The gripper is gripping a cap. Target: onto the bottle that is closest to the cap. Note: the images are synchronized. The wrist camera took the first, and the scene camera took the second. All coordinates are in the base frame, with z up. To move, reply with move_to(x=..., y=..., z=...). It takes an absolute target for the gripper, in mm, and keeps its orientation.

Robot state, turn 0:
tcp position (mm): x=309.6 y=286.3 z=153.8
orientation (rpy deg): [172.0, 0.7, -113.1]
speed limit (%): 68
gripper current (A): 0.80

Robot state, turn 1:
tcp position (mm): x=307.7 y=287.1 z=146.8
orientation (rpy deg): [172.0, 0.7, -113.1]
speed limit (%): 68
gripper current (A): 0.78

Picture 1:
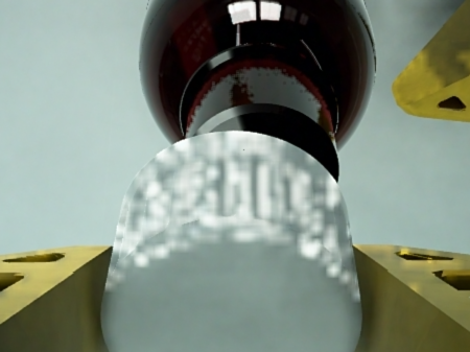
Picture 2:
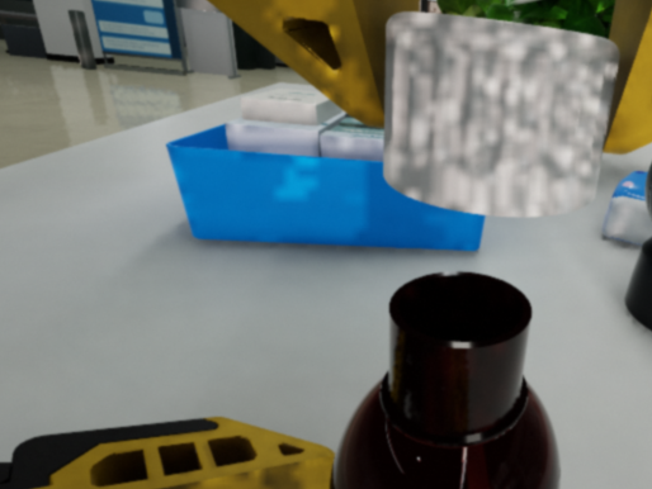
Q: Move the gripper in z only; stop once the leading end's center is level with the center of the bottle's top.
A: move_to(x=307.7, y=287.1, z=120.8)

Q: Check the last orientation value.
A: [172.0, 0.7, -113.1]
